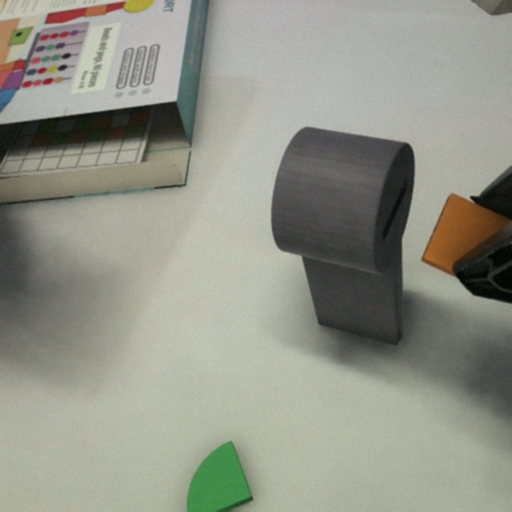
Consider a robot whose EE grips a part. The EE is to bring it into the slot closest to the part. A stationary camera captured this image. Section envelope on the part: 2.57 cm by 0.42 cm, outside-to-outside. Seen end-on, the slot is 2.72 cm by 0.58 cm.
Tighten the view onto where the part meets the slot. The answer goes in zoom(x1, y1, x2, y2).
zoom(330, 160, 480, 310)
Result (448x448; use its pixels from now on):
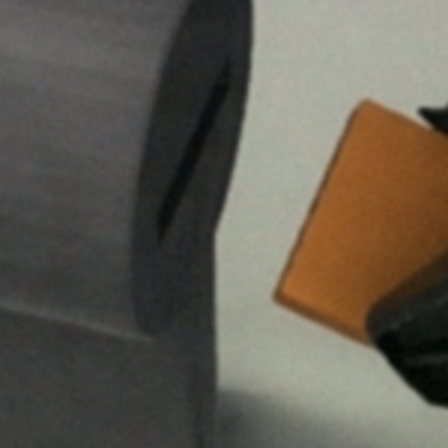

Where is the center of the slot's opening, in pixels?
(195, 147)

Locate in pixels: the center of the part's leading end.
(316, 198)

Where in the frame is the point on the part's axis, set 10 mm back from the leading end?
(398, 236)

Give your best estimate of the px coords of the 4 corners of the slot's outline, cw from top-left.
(230, 49), (231, 84), (158, 249), (156, 216)

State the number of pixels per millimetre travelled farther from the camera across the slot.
2.0

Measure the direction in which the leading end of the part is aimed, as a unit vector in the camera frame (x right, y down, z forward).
[-0.90, -0.43, 0.07]

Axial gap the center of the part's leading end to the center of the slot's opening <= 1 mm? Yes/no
No

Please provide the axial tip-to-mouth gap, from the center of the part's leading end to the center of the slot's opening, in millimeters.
15

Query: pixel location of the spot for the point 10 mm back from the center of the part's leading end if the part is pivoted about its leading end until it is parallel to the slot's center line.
(405, 216)

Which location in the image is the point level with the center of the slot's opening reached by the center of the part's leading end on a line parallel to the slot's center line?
(185, 171)

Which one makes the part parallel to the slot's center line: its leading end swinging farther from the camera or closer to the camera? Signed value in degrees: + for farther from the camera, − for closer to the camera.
+17.7

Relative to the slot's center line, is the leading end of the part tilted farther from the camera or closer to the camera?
Closer

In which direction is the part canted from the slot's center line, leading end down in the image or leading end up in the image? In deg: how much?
13.6° up

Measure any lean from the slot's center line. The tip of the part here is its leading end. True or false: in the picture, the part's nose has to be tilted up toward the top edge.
False

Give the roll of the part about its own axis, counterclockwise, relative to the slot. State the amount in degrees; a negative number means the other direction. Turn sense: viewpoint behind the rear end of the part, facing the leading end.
+17.3

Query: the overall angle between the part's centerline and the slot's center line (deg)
22.2
